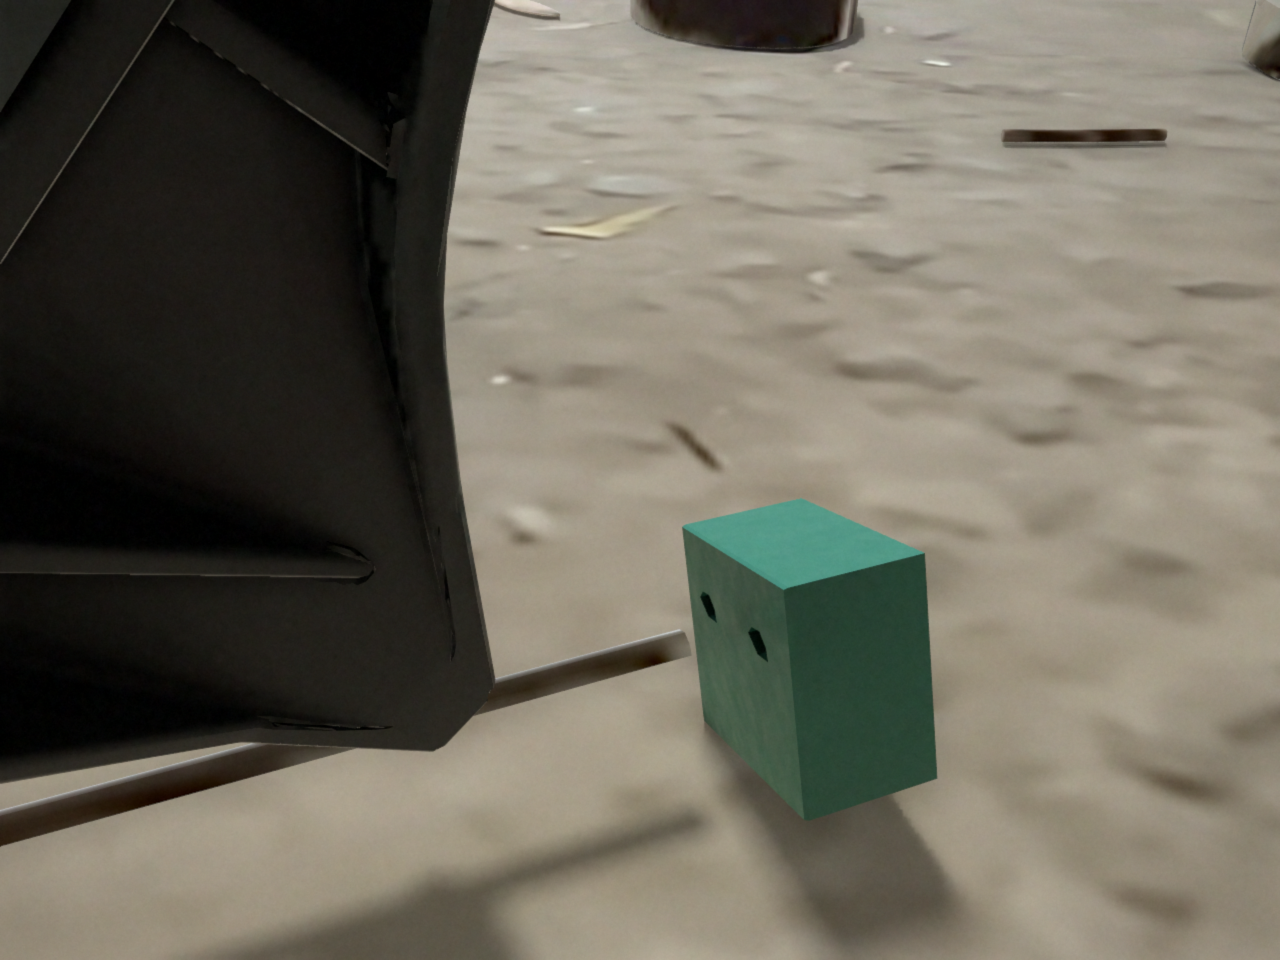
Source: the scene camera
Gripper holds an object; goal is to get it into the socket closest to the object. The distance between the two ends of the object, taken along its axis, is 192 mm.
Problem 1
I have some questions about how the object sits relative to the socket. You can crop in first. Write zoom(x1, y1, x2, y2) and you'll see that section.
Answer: zoom(470, 400, 850, 780)
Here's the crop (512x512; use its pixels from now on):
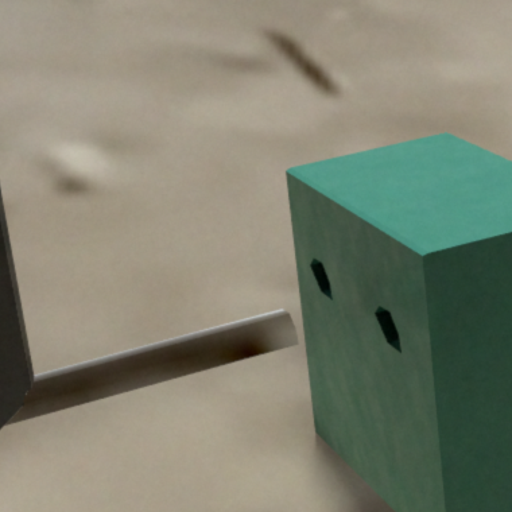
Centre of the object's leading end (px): [290, 326]
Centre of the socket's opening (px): [320, 276]
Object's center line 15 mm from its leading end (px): [147, 364]
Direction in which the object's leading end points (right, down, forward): [0.93, -0.20, 0.30]
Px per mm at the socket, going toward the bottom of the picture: 9.8
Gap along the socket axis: 5.5 mm
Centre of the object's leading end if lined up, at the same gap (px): [271, 288]
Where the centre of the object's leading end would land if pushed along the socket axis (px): [340, 313]
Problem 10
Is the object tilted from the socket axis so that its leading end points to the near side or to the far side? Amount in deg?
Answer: 1 degree to the near side
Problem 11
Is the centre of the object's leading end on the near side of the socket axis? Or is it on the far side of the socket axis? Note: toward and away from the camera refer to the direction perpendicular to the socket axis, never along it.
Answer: Near side
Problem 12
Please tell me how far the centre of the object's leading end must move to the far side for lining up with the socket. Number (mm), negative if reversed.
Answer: 3.0
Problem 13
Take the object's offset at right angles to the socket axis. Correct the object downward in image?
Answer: No
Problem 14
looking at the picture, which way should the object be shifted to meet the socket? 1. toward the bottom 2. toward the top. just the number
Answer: 2
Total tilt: 1 degree
